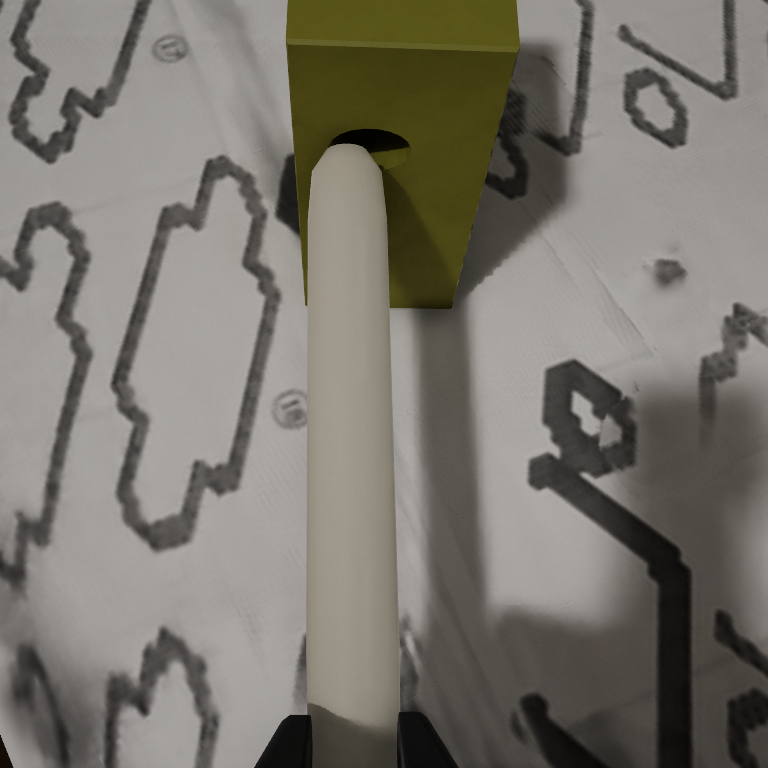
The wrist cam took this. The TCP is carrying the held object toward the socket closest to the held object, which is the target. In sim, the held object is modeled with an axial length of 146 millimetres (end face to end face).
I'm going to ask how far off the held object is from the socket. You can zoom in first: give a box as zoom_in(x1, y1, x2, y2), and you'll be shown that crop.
zoom_in(180, 120, 550, 490)
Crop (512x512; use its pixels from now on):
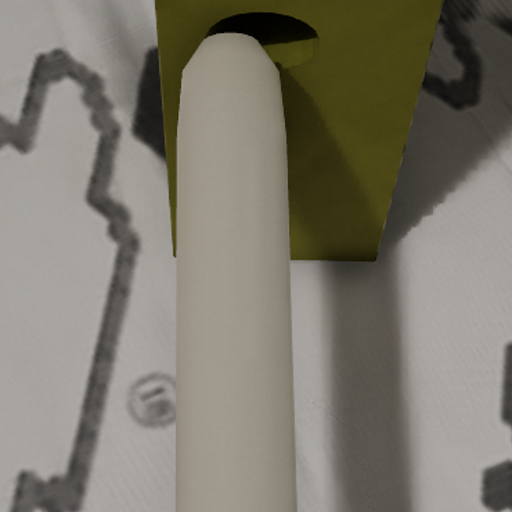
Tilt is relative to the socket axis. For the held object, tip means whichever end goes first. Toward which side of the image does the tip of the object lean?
Left
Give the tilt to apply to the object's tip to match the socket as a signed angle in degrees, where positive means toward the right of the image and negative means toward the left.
+1.5°
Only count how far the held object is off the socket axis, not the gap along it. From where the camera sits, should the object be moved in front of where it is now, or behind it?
behind
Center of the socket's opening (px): (262, 42)
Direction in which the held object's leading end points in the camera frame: [-0.03, -0.92, 0.38]
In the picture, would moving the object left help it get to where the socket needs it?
No
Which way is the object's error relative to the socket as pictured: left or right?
Left
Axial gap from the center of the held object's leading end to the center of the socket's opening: 2.0 mm
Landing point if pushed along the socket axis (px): (230, 32)
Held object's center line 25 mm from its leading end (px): (233, 235)
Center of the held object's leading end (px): (230, 46)
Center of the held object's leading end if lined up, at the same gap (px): (262, 55)
